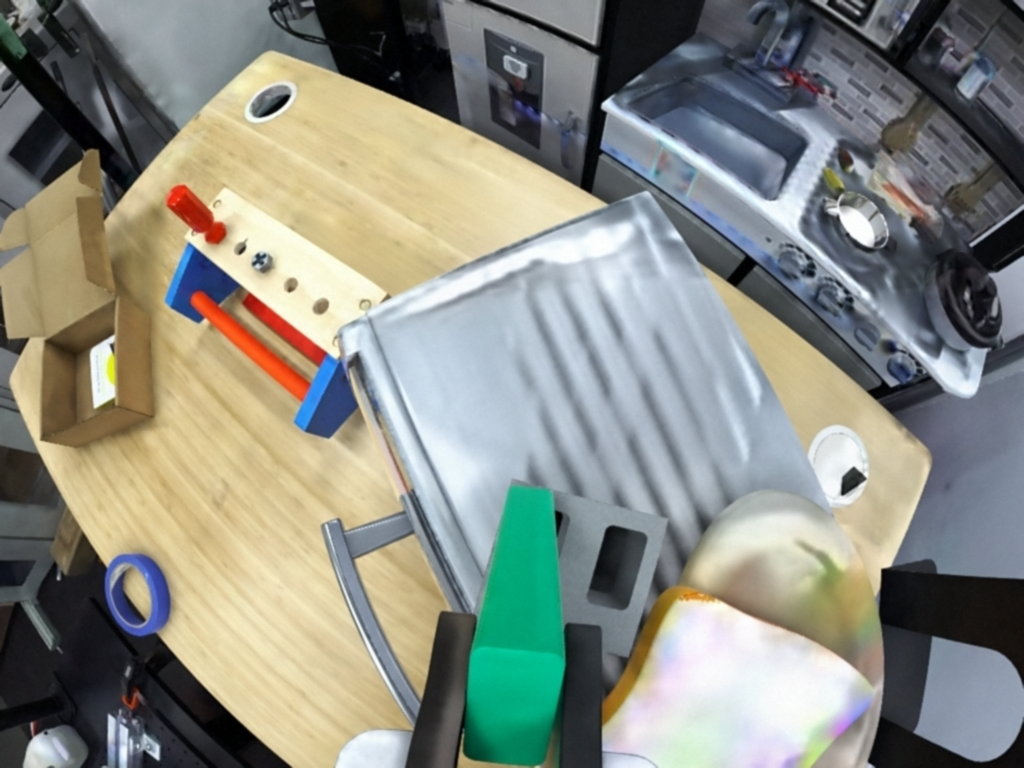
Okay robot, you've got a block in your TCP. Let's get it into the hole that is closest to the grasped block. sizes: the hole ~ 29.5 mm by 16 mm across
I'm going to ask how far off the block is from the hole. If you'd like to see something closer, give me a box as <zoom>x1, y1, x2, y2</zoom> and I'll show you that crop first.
<zoom>390, 368, 790, 768</zoom>
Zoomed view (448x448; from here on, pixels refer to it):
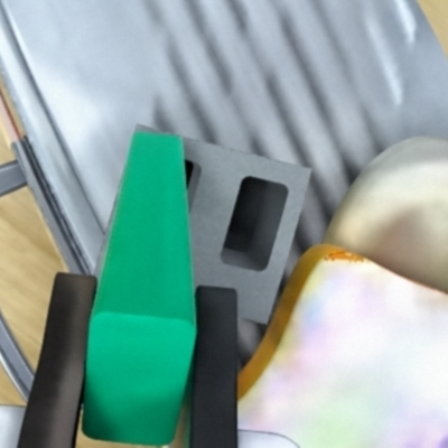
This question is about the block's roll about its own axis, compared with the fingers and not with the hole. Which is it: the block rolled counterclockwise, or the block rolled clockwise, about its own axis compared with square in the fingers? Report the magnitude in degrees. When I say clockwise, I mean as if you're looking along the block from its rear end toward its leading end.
1.0 degrees counterclockwise
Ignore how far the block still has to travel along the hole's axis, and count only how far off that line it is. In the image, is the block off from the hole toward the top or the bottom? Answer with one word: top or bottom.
top
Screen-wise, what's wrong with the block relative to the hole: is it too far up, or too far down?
It's too far up on the screen.
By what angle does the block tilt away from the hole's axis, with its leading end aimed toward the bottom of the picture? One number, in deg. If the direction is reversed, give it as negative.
-18.1
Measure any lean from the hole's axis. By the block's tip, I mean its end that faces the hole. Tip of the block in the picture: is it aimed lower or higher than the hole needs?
higher
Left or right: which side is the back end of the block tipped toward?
Left
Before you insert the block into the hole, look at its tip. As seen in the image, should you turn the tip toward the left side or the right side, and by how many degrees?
The left side, 1.7 degrees
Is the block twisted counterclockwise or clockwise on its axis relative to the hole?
Counterclockwise
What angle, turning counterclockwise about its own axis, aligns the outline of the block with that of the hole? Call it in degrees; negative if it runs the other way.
-9.3
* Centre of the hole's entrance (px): (166, 202)
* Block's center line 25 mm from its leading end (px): (149, 213)
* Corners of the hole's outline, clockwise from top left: (154, 151), (203, 164), (178, 252), (129, 239)
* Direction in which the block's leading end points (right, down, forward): [0.06, -0.08, 1.00]
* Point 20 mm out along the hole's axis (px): (168, 210)
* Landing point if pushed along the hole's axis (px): (152, 177)
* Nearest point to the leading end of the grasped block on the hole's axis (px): (167, 205)
